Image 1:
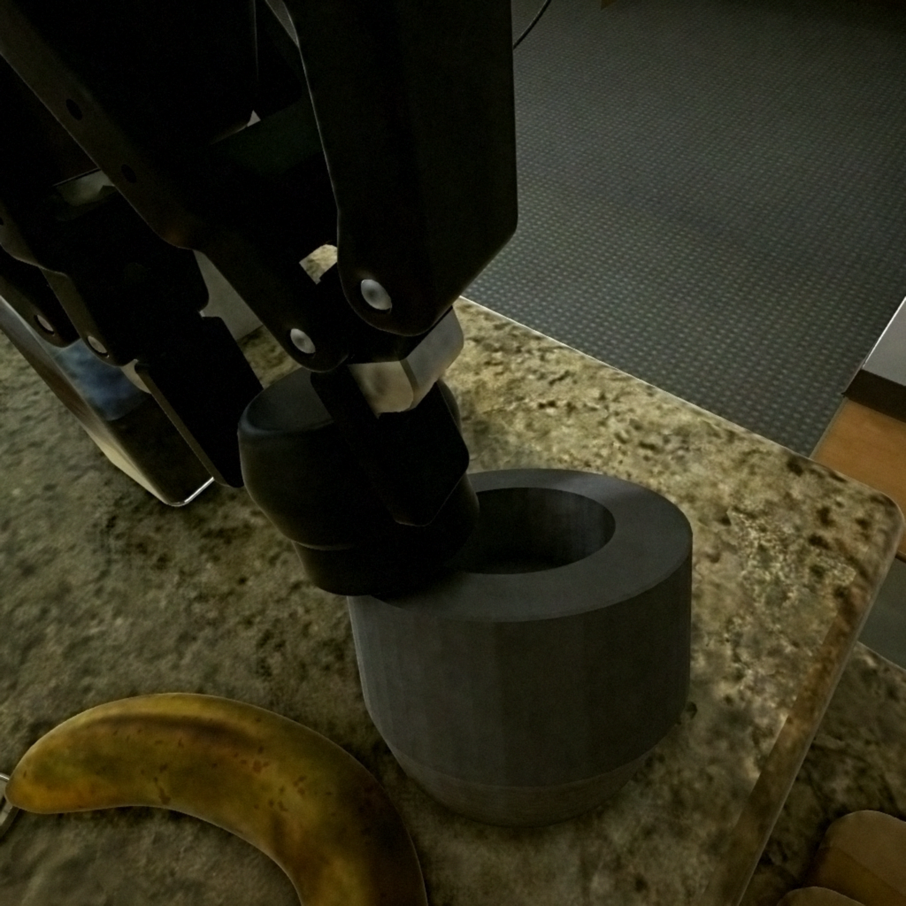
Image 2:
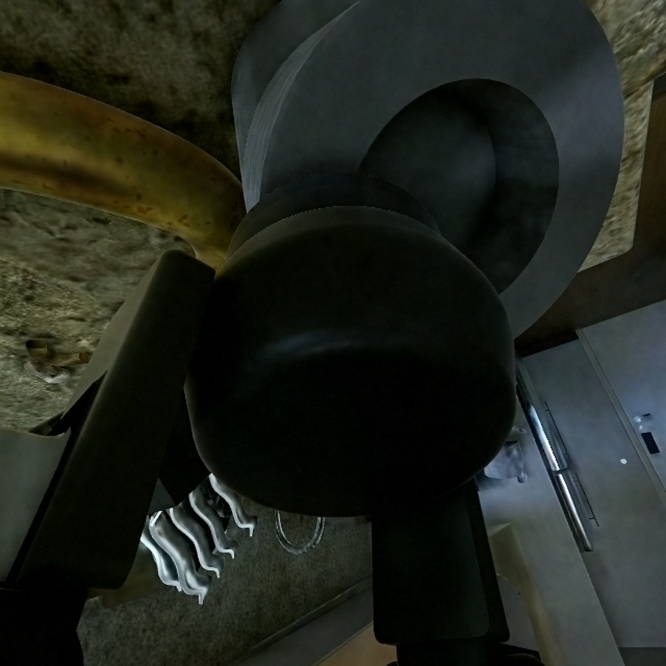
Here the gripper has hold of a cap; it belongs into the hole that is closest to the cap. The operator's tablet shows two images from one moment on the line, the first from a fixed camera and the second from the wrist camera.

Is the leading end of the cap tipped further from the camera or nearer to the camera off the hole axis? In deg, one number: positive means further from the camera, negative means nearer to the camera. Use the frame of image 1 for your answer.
13
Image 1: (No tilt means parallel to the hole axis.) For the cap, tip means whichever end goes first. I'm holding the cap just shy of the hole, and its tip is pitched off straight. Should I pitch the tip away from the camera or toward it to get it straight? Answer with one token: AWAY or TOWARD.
TOWARD
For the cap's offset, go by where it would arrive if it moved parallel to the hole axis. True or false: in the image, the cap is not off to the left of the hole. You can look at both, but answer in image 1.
False
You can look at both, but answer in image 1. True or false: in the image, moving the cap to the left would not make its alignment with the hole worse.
False
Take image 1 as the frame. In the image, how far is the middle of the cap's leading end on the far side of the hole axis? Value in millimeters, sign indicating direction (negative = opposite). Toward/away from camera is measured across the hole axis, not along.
-12
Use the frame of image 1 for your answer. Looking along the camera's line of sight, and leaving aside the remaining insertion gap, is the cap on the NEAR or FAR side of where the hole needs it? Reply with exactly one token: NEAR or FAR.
NEAR
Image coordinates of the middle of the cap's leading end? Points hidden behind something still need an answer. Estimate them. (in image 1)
(390, 528)
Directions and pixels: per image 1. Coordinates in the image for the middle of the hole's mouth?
(510, 524)
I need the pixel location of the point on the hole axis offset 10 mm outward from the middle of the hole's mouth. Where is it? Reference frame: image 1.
(508, 491)
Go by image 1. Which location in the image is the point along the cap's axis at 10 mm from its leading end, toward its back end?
(377, 498)
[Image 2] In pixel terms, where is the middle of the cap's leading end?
(336, 282)
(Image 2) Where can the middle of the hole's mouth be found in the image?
(457, 217)
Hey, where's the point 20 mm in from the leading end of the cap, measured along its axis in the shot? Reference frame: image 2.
(344, 344)
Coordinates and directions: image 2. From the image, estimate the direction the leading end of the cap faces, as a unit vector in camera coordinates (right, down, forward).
[-0.06, -0.66, 0.75]
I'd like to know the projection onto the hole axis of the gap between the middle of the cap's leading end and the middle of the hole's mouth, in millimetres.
8
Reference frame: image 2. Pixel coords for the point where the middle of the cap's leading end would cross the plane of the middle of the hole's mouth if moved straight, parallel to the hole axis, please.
(327, 270)
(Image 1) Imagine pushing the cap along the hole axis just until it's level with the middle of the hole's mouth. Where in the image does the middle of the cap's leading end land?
(394, 555)
